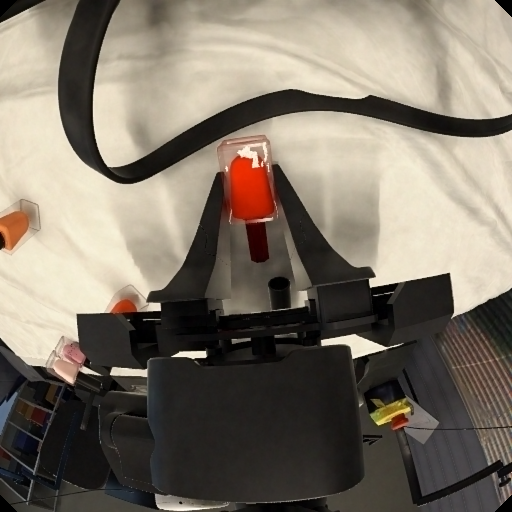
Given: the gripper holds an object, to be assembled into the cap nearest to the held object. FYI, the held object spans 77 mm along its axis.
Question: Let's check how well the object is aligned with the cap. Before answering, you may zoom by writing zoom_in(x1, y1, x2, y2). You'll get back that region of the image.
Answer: zoom_in(200, 200, 330, 330)
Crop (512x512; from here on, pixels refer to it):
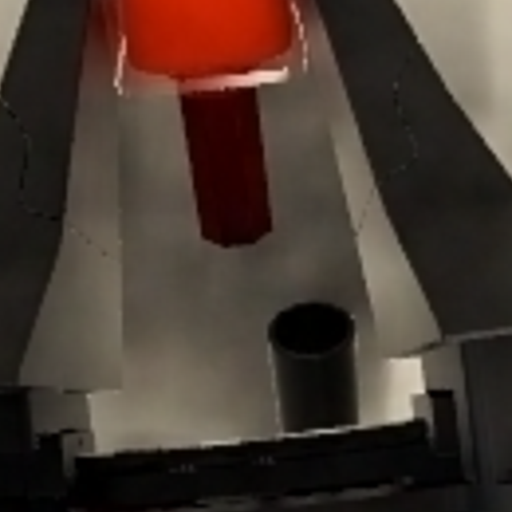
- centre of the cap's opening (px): [311, 328]
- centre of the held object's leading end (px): [236, 225]
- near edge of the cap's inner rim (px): [315, 353]
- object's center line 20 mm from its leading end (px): [222, 122]
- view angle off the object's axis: 56°
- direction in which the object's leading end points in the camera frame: [0.12, 0.82, 0.56]
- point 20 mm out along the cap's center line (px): [302, 242]
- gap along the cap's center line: 27.0 mm
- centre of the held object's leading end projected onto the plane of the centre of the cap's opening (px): [254, 345]
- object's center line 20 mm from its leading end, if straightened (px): [221, 121]
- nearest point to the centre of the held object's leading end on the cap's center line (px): [299, 208]
